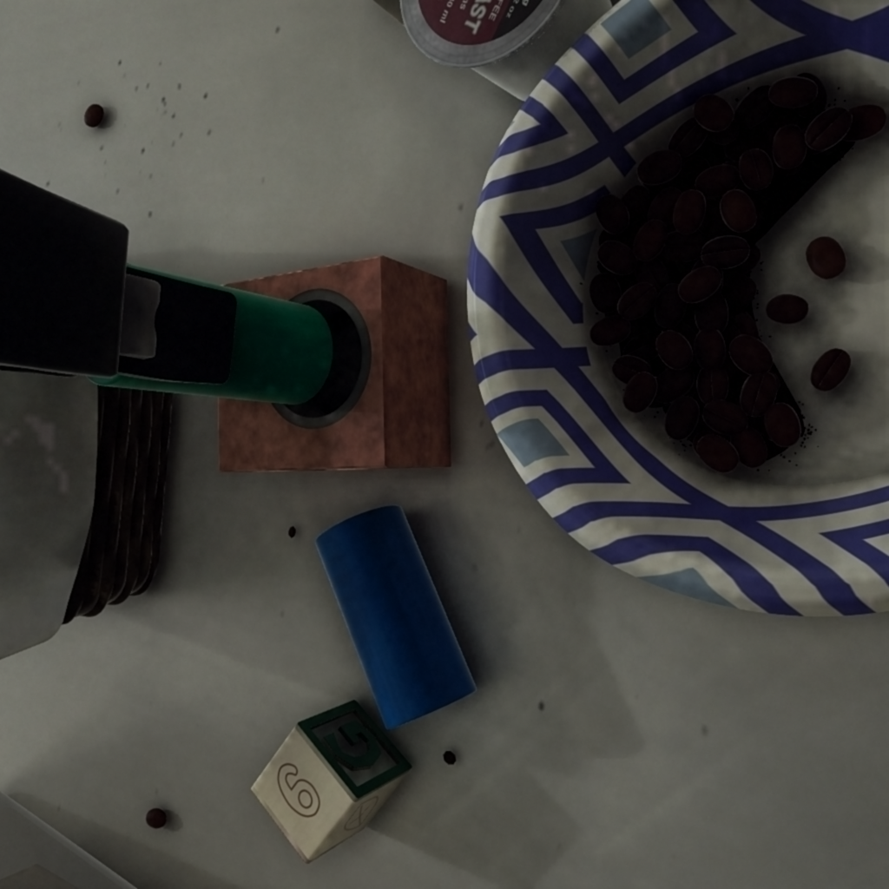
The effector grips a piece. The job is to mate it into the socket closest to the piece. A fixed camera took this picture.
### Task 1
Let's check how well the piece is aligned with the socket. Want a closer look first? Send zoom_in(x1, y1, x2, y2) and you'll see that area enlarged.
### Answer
zoom_in(200, 260, 400, 460)
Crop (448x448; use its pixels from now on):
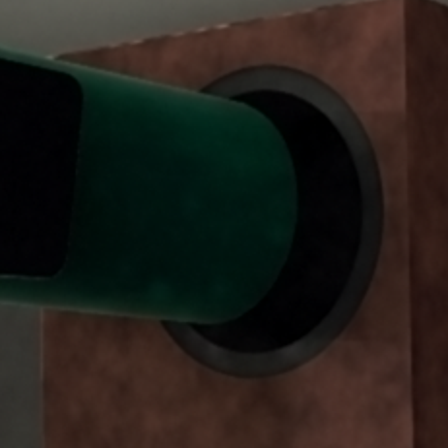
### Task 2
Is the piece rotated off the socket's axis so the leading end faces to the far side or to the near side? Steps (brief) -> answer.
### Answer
Leading end at [218, 213]
20 mm back along its center line: [96, 191]
If it were straight, that would be at [109, 194]
The difference has a component of 14.2 px to the far side
At about 6.19 px/mm, that's 14.2 / 6.19 = 2.3 mm
Its tail end leans asin(2.3 / 20) = 7° that way, so its leading end points to the near side
=> near side
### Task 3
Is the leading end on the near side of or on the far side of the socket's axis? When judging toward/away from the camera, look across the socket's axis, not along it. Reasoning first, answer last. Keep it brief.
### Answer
Leading end at [218, 213], socket at [255, 221]
Gap along the axis ≈ 4.3 mm
Pushed straight in, it lands at [240, 216]
Its miss has a component of 15.7 px to the far side
Scale that way ≈ 5.98 px/mm
Offset = 15.7 / 5.98 = 2.6 mm
=> far side
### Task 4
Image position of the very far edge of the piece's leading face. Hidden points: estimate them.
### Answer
[145, 200]
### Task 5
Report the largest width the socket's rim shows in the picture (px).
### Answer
265 px
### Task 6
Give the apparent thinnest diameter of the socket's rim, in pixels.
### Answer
205 px
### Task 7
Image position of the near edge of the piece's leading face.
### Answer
[297, 226]
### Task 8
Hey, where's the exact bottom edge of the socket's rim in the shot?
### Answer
[234, 351]
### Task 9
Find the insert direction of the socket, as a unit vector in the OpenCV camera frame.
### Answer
[0.50, 0.02, 0.87]
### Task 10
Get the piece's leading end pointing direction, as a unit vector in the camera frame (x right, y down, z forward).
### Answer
[0.59, 0.04, 0.80]
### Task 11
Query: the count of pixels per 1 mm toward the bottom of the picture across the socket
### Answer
7.7
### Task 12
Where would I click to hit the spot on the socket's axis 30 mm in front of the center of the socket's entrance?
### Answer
[91, 194]
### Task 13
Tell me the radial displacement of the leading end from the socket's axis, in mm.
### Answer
2.6 mm
